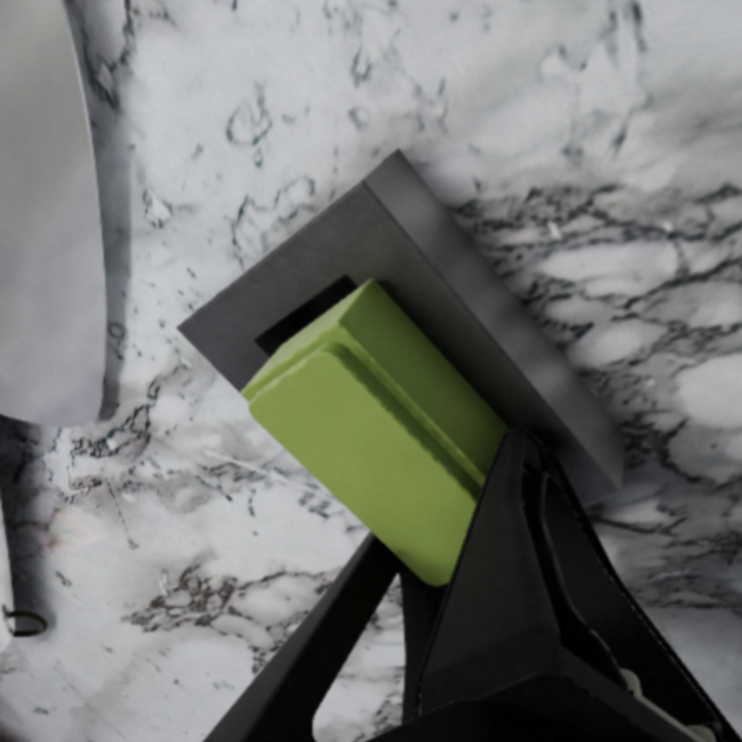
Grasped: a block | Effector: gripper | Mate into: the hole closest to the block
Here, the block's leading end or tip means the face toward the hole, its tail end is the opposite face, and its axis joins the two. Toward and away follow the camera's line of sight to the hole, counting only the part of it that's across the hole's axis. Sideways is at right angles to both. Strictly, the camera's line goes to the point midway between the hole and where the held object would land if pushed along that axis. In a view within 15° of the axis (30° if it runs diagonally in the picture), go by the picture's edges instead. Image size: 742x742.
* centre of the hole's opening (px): (389, 408)
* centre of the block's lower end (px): (418, 411)
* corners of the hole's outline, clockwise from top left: (253, 340), (346, 273), (523, 476), (424, 520)
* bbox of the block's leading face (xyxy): [280, 276, 554, 522]
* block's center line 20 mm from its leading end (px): (389, 470)
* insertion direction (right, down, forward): [0.21, -0.48, 0.85]
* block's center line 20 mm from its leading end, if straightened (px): (389, 469)
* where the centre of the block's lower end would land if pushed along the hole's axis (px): (420, 407)
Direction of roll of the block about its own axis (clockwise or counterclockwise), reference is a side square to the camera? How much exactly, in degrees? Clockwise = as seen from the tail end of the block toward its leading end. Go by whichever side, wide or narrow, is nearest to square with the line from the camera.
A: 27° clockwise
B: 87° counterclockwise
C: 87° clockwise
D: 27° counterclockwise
A
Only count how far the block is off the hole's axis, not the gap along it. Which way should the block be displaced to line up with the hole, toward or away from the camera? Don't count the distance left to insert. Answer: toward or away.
away
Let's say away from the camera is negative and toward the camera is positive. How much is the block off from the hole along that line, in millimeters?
+5.1 mm
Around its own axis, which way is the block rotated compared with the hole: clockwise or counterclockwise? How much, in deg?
counterclockwise, 2°
